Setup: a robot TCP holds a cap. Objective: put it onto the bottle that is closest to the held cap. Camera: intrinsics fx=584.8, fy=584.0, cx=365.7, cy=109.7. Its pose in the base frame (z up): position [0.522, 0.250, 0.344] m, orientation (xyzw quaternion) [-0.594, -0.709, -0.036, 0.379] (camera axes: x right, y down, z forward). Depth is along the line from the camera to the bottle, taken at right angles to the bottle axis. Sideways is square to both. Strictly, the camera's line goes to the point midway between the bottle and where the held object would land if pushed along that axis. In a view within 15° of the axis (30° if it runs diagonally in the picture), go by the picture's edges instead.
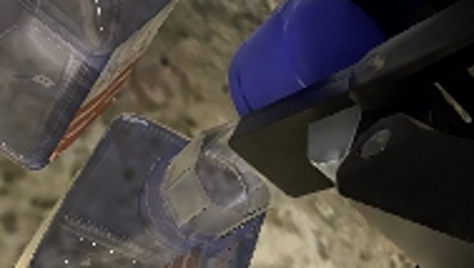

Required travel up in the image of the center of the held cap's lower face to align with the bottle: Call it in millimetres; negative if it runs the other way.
-6.6
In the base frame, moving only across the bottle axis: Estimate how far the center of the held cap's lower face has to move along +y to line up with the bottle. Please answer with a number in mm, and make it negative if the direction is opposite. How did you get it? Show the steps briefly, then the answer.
Move down in the image ≈ 6.6 mm, along [0.62, 0.78, 0.00]
Move farther from the camera ≈ -12.0 mm, along [-0.78, 0.62, 0.00]
y: 6.6 × 0.78 + -12.0 × 0.62 = -2.3 mm
Final answer: -2.3
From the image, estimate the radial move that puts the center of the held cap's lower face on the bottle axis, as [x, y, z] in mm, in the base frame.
[13.5, -2.3, 0.0]
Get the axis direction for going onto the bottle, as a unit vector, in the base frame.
[0.00, 0.00, -1.00]
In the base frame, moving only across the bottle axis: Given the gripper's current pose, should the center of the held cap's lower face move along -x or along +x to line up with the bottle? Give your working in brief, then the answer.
Move down in the image ≈ 6.6 mm, along [0.62, 0.78, 0.00]
Move farther from the camera ≈ -12.0 mm, along [-0.78, 0.62, 0.00]
x: 6.6 × 0.62 + -12.0 × -0.78 = 13.5 mm
Final answer: +x
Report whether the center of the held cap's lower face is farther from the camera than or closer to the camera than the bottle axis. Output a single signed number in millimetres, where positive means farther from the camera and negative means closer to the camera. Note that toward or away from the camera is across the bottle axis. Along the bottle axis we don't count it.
12.0
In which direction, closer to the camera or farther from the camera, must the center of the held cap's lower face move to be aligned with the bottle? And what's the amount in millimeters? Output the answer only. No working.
12.0 mm closer
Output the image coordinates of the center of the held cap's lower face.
[290, 92]
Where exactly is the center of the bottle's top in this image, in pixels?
[239, 169]
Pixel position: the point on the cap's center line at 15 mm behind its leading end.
[325, 64]
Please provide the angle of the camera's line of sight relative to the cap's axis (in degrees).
41
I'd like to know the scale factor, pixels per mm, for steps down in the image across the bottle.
4.1
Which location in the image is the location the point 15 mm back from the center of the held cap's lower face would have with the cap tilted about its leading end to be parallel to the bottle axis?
[323, 63]
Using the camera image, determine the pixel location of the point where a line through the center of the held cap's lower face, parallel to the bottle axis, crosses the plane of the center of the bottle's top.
[254, 123]
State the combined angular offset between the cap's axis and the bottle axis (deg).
2
